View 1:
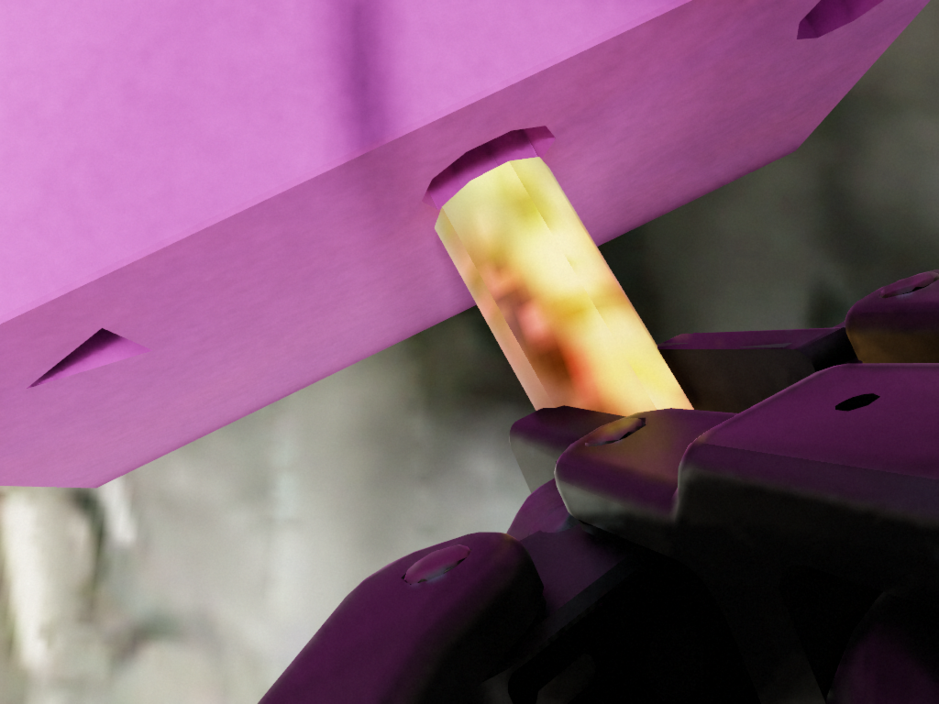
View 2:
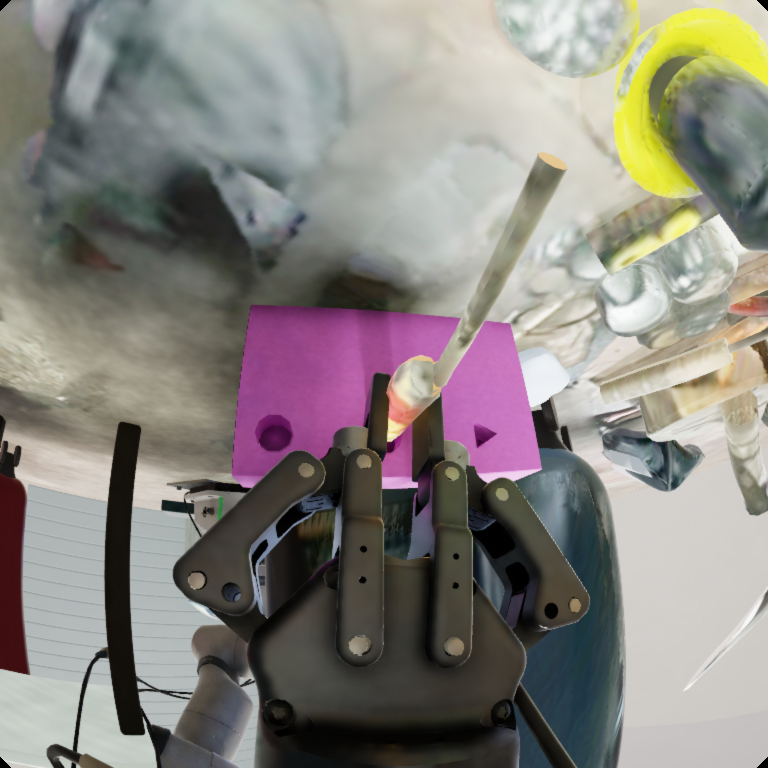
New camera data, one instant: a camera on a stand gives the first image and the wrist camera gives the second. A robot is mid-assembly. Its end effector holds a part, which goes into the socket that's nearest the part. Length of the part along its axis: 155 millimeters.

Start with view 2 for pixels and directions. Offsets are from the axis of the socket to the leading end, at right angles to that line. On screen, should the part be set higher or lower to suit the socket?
lower

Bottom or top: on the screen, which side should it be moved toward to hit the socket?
bottom

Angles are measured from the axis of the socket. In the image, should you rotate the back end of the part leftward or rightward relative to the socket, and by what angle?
Rightward, 2°

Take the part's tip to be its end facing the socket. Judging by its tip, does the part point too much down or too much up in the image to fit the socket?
up

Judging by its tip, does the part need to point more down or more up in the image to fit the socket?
down
